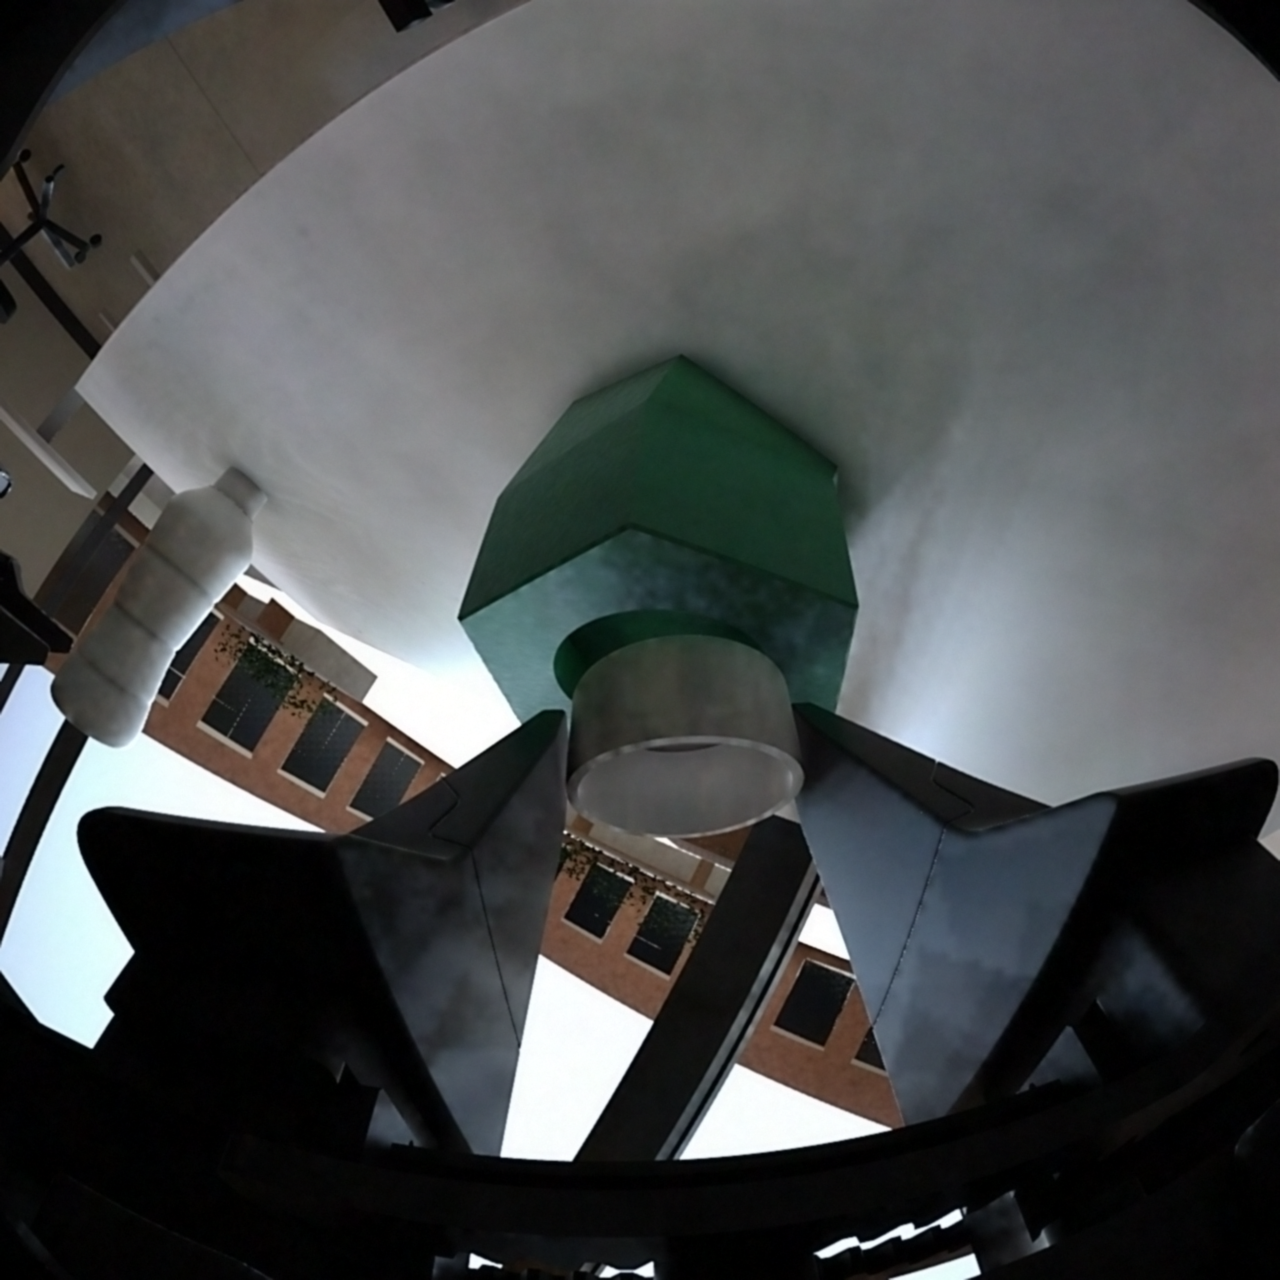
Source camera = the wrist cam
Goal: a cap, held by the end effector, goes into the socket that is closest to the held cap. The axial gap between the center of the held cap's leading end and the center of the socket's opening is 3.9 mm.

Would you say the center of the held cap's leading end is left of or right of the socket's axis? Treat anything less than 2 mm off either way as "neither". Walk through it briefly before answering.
Leading end at (680, 696), socket at (662, 680)
Gap along the axis ≈ 3.9 mm
Pushed straight in, it lands at (681, 678)
Its miss has a component of 18.6 px right
Scale that way ≈ 5.49 px/mm
Offset = 18.6 / 5.49 = 3.4 mm
Answer: Right
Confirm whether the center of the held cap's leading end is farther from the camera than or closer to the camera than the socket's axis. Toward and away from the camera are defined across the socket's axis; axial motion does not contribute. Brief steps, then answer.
Leading end at (680, 696), socket at (662, 680)
Gap along the axis ≈ 3.9 mm
Pushed straight in, it lands at (681, 678)
Its miss has a component of 3.3 px closer to the camera
Scale that way ≈ 2.98 px/mm
Offset = 3.3 / 2.98 = 1.1 mm
Answer: Closer
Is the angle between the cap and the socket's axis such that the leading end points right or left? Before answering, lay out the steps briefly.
Leading end at (680, 696)
10 mm back along its center line: (683, 745)
If it were straight, that would be at (677, 746)
The difference has a component of 5.2 px right
At about 5.91 px/mm, that's 5.2 / 5.91 = 0.9 mm
Its tail end leans asin(0.9 / 10) = 5° that way, so its leading end points left
Answer: Left
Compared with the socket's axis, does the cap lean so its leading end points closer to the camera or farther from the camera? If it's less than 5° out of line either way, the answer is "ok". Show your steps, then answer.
If it were straight, the cap would be seen about 59° from end-on
It's seen about 57° from end-on
Its tail end leans 59 - 57 = 2° closer to the camera, so its leading end points farther from the camera
Answer: ok
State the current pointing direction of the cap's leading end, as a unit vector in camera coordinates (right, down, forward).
[-0.01, -0.78, 0.62]
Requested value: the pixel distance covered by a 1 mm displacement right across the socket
5.5
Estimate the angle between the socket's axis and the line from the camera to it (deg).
57
